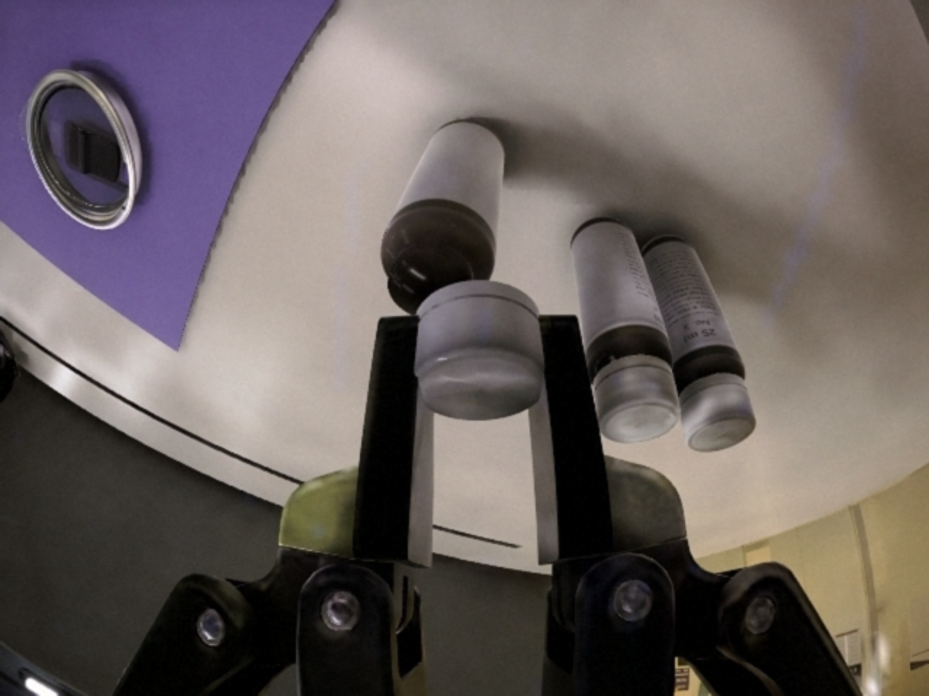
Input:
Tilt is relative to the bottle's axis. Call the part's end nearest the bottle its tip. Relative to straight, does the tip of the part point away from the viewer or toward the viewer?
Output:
toward
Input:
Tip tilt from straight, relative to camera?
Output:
2° toward the camera.
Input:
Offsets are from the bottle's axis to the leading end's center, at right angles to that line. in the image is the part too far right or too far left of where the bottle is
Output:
too far right
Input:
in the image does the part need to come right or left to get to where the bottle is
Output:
left
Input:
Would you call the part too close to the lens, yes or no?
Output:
Yes
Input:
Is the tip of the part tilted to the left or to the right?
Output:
The tip is tilted to the left.
